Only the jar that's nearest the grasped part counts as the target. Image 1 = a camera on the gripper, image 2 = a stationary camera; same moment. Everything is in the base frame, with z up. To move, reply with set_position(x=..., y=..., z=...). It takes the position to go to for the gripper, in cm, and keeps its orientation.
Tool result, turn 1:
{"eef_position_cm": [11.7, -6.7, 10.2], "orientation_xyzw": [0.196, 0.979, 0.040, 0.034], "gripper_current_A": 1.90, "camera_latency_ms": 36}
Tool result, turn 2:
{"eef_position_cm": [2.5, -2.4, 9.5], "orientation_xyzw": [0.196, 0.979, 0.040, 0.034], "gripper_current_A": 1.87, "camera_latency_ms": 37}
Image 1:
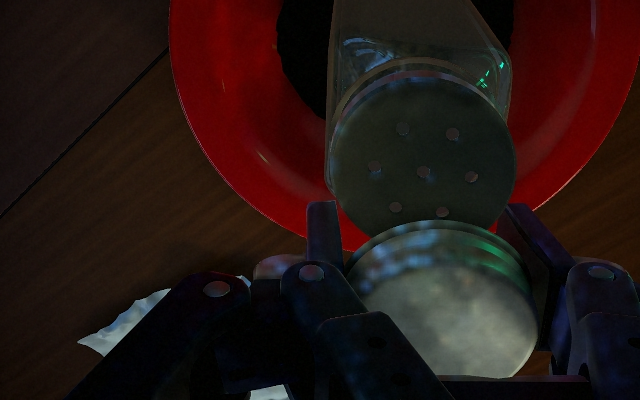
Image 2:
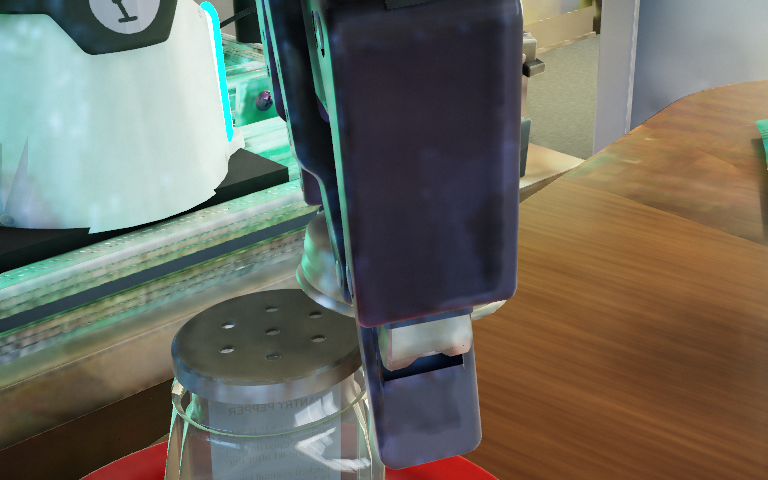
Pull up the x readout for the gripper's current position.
2.5
